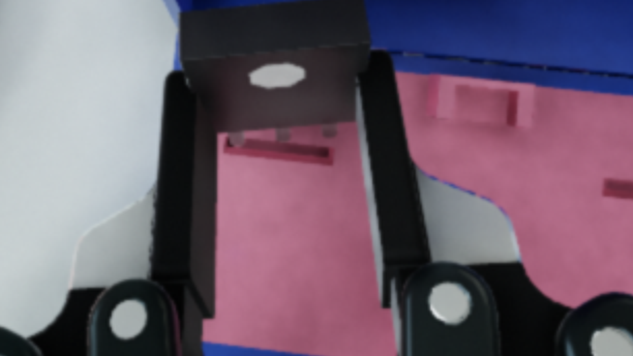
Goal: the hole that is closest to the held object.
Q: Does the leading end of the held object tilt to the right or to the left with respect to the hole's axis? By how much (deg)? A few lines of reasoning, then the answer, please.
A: Leading end at [283, 140]
50 mm back along its center line: [273, 38]
If it were straight, that would be at [288, 178]
The difference has a component of 14.1 px to the left
At about 6.34 px/mm, that's 14.1 / 6.34 = 2.2 mm
Its back end leans asin(2.2 / 50) = 3° that way, so its leading end points to the right
=> Right, 3°
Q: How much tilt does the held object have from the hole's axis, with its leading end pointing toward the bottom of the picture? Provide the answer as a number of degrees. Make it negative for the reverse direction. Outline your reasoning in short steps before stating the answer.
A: Leading end at [283, 140]
50 mm back along its center line: [273, 38]
If it were straight, that would be at [288, 178]
The difference has a component of 137.5 px toward the top of the picture
At about 6.39 px/mm, that's 137.5 / 6.39 = 21.5 mm
Its back end leans asin(21.5 / 50) = 25° that way, so its leading end points toward the bottom of the picture
=> 25
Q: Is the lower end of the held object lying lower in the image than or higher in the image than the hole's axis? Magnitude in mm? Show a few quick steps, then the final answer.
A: Leading end at [283, 140], hole at [278, 150]
Gap along the axis ≈ 1.9 mm
Pushed straight in, it lands at [283, 139]
Its miss has a component of 11.3 px toward the top of the picture
Scale that way ≈ 4.48 px/mm
Offset = 11.3 / 4.48 = 2.5 mm
=> Higher, 2.5 mm
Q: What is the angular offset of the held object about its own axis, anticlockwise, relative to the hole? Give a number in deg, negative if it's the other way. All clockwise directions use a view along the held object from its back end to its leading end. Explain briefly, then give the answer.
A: Across its leading end, its midline runs from [235, 144] to [332, 136]
Matched to the hole, that would run from [235, 135] to [332, 145]
So it's rolled about 11° anticlockwise
=> 11
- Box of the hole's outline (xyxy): [222, 135, 334, 166]
